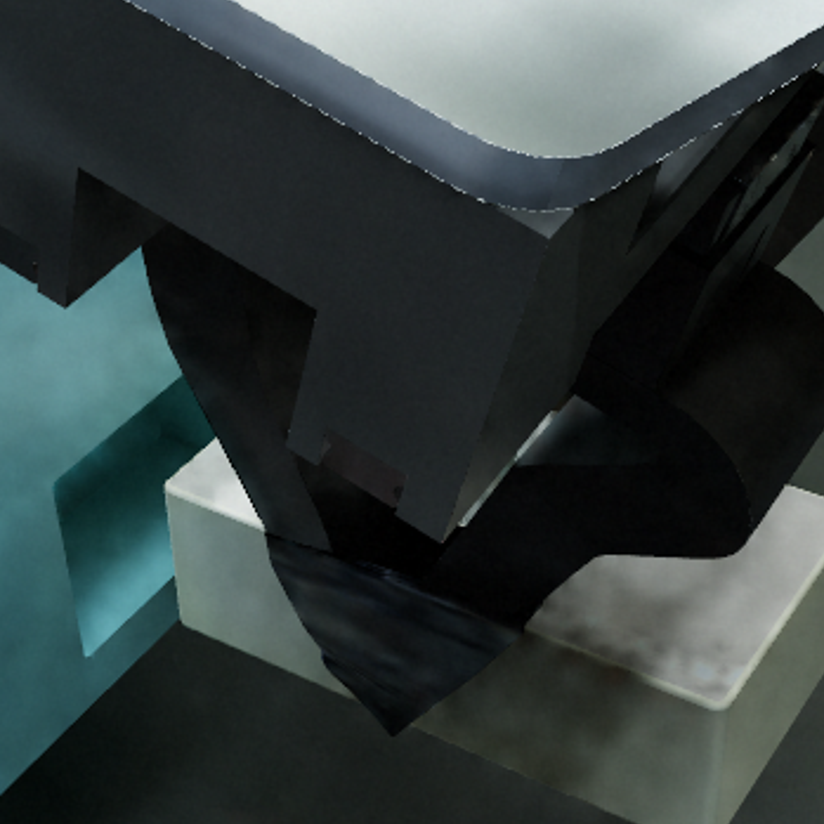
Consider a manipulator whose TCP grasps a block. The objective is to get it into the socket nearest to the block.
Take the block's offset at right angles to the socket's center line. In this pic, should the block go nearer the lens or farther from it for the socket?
Nearer
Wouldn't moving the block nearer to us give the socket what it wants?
Yes
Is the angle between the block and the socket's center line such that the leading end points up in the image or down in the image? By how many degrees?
up, 1°
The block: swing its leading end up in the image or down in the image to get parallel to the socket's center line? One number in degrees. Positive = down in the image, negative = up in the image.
1
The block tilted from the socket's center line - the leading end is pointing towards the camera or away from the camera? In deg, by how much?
0°
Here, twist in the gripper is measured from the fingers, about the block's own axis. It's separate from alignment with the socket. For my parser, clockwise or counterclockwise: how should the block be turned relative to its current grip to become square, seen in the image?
counterclockwise
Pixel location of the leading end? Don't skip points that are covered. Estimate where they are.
(253, 477)
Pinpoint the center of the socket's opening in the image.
(175, 479)
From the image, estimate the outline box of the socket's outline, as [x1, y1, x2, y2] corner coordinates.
[51, 308, 278, 659]
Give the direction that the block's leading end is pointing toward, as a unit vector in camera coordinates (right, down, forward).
[-0.84, -0.29, 0.46]
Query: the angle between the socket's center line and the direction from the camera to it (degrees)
58°
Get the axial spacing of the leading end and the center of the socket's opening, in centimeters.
0.86 cm
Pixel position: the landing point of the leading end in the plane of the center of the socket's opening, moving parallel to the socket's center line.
(197, 457)
